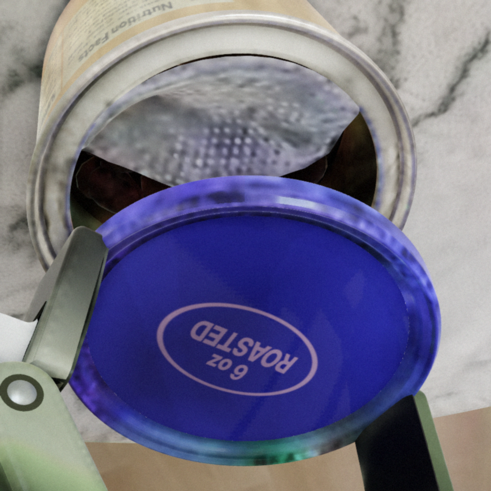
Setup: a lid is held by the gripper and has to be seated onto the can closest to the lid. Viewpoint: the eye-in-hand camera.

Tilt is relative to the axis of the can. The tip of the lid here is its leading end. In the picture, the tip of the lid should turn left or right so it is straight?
left

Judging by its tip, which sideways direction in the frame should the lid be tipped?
Left

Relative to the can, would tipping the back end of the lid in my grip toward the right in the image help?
Yes

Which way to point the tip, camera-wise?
Toward the camera.

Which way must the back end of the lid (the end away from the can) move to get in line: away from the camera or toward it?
Away from the camera

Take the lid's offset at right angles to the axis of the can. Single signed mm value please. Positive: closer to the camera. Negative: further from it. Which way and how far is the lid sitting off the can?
-26

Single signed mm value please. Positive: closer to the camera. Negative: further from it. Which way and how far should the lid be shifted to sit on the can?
26

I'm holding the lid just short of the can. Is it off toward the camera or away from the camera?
It's off away from the camera.
